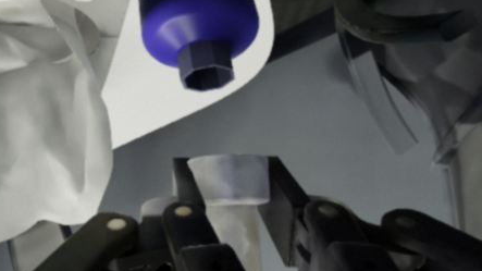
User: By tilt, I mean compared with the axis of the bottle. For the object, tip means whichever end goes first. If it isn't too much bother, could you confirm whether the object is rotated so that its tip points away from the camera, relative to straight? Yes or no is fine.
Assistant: No

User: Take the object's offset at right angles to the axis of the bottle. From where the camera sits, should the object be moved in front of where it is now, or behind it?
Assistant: behind

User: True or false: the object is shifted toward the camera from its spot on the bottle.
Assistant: True

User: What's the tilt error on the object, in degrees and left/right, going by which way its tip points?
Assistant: 5° right

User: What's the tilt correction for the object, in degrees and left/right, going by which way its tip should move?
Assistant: 5° left

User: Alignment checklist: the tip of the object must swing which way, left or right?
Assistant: left

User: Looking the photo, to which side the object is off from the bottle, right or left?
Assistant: Right

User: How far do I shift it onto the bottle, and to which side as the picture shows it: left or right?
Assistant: 2.1 mm to the left

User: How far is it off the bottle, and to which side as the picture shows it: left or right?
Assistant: 2.1 mm to the right
